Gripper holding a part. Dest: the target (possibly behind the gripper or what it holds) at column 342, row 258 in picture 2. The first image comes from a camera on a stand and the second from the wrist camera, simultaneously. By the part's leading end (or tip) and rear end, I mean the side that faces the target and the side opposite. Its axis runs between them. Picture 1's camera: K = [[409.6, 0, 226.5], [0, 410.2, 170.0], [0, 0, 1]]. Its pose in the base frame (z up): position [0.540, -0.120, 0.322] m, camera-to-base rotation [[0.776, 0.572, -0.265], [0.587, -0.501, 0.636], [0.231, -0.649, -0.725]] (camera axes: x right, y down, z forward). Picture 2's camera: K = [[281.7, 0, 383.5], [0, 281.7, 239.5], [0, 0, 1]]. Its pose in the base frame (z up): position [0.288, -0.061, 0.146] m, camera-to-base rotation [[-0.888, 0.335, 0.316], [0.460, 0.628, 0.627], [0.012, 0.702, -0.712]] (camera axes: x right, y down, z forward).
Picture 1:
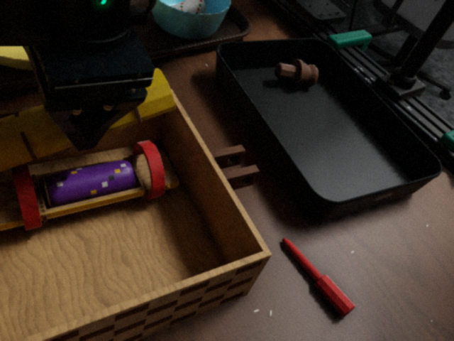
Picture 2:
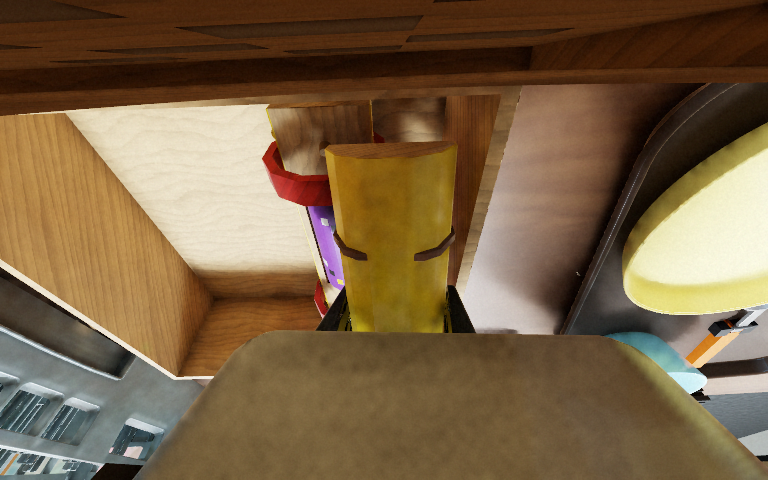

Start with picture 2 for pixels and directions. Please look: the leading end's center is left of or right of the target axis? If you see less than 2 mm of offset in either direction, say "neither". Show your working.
Leading end at [396, 309], target at [342, 258]
Gap along the axis ≈ 32.3 mm
Pushed straight on, it lands at [394, 257]
Its miss has a component of 52.0 px right
Scale that way ≈ 1.83 px/mm
Offset = 52.0 / 1.83 = 28.4 mm
Answer: right

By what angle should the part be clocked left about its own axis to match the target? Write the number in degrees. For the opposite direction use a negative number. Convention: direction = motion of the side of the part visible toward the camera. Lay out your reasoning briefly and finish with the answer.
Across its leading end, its midline runs from [348, 308] to [446, 310]
Matched to the target, that would run from [348, 307] to [445, 311]
So it's rolled about 1° left
Answer: -1

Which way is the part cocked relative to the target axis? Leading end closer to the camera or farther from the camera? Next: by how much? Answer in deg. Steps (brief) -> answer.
Leading end at [396, 309]
10 mm back along its center line: [395, 326]
If it were straight, that would be at [397, 329]
The difference has a component of 2.7 px closer to the camera
At about 1.15 px/mm, that's 2.7 / 1.15 = 2.3 mm
Its rear end leans asin(2.3 / 10) = 13° that way, so its leading end points farther from the camera
Answer: 13° farther

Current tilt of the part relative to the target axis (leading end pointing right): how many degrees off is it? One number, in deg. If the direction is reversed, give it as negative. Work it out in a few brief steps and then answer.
Leading end at [396, 309]
10 mm back along its center line: [395, 326]
If it were straight, that would be at [397, 329]
The difference has a component of 2.5 px left
At about 2.28 px/mm, that's 2.5 / 2.28 = 1.1 mm
Its rear end leans asin(1.1 / 10) = 6° that way, so its leading end points right
Answer: 6

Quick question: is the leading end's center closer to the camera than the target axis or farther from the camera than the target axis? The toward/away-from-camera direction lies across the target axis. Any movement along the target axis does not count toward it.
closer

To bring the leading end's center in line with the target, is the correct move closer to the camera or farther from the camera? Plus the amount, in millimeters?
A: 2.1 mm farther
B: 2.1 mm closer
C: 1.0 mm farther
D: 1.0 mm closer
A
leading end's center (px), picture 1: [81, 121]
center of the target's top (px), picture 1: [90, 172]
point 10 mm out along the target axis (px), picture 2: [340, 273]
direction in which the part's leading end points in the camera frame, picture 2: [0.08, -0.51, 0.86]
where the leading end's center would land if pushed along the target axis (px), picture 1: [82, 148]

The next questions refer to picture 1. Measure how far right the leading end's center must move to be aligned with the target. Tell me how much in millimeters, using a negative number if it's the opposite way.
6.2

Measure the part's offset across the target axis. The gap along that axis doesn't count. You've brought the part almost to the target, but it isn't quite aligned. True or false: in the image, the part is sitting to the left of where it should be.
True
